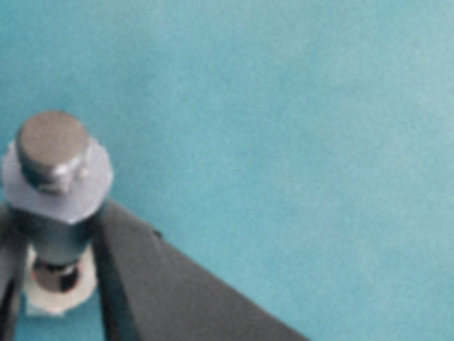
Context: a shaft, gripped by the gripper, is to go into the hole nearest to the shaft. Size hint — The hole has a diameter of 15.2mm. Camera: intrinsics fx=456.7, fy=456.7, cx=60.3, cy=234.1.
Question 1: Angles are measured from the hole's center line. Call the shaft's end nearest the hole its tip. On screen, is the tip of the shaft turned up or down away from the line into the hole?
down
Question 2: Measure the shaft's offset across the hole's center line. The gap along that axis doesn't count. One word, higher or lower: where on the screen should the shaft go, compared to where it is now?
lower
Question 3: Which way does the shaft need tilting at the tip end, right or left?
Left
